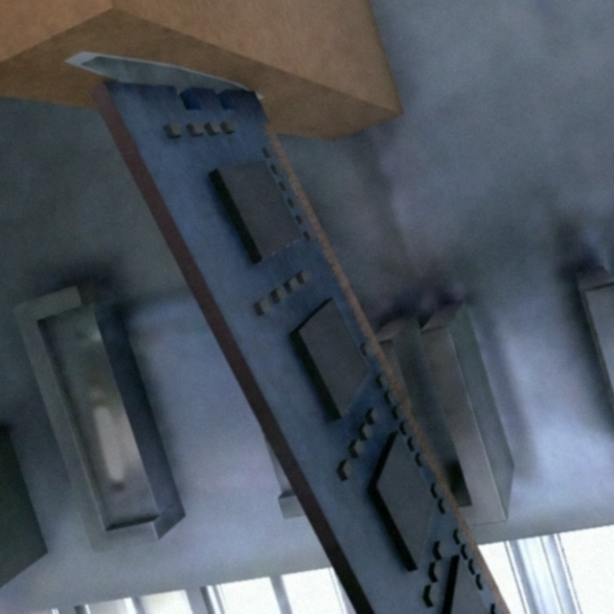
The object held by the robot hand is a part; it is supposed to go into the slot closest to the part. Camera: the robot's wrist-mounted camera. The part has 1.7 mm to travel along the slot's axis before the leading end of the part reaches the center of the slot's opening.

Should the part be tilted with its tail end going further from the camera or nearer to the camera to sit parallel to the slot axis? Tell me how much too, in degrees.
1 degree nearer
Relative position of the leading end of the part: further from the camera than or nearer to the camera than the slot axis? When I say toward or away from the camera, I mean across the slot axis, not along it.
Nearer
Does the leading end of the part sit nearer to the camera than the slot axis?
Yes
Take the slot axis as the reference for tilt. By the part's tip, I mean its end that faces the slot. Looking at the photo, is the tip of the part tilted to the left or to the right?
To the left.
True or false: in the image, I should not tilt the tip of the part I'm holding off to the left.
True
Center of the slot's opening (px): (187, 83)
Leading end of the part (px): (189, 90)
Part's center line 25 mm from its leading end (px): (312, 337)
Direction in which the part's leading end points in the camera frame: [-0.44, -0.89, -0.08]
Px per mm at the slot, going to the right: 10.6
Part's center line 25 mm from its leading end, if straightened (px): (274, 354)
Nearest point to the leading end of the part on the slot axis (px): (192, 100)
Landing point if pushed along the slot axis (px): (183, 72)
